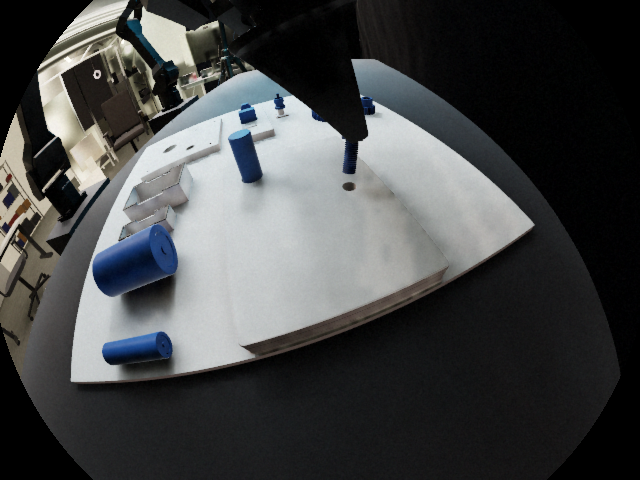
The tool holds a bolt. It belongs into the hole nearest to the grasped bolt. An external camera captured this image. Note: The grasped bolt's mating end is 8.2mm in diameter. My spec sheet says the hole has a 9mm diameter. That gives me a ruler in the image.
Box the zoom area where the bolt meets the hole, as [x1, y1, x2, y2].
[290, 120, 390, 220]
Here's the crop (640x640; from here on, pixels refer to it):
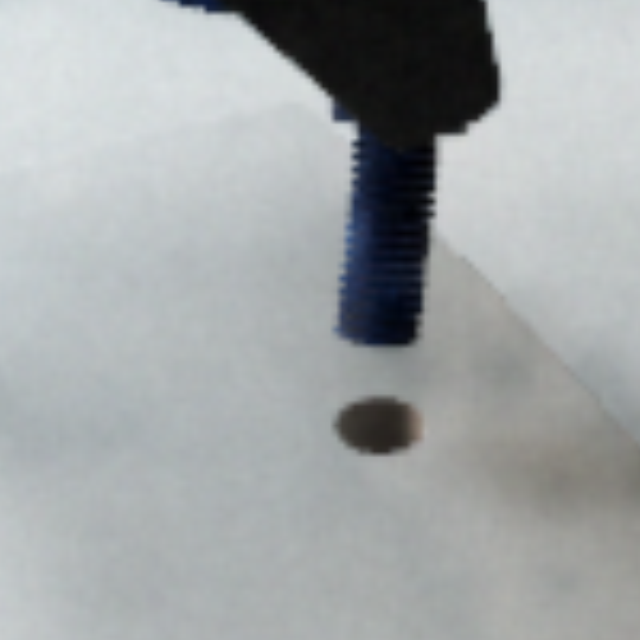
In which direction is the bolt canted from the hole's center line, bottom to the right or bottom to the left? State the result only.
left
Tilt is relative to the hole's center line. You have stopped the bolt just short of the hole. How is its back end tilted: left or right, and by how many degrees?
Right, 7°
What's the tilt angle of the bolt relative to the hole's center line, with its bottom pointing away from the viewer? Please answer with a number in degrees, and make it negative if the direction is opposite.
-19
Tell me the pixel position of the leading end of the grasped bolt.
[376, 335]
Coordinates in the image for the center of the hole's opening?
[380, 424]
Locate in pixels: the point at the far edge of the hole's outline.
[380, 397]
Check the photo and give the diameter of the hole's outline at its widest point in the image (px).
90 px
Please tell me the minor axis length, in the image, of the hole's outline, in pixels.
54 px
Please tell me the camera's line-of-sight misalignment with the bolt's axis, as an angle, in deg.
74°
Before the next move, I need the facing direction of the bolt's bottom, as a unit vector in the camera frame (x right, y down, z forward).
[-0.06, 0.83, 0.55]
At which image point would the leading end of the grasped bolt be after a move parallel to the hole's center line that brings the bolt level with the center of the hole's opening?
[377, 425]
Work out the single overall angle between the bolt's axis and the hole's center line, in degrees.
20°
